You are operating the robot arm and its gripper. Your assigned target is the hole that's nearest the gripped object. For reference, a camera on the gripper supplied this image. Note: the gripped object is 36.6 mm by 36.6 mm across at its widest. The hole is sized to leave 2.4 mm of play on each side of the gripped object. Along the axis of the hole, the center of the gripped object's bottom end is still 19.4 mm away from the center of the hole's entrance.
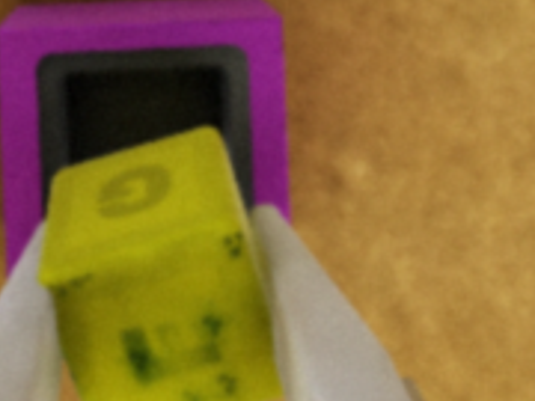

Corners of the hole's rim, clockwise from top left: [55, 72], [229, 64], [236, 236], [63, 244]

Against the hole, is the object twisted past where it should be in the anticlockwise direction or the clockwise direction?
anticlockwise

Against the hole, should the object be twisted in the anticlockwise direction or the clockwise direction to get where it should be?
clockwise
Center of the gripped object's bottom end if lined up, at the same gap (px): [147, 184]
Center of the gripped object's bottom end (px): [158, 217]

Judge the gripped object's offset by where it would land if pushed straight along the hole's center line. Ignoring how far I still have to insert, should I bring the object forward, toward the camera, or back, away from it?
I should bring it forward.

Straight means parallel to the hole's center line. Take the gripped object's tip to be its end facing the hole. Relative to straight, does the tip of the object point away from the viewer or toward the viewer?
toward

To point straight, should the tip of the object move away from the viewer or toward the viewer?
away

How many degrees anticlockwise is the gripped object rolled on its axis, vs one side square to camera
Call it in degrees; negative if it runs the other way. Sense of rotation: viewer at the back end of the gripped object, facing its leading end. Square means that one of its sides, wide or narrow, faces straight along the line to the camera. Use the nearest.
14
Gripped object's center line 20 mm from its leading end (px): [162, 279]

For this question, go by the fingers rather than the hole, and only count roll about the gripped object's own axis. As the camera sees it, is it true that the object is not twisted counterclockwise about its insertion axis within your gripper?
No

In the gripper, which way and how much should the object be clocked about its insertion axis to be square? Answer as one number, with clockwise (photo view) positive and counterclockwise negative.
14°
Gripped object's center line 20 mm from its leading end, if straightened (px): [161, 260]
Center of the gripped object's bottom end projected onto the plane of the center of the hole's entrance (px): [156, 183]
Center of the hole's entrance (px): [146, 154]
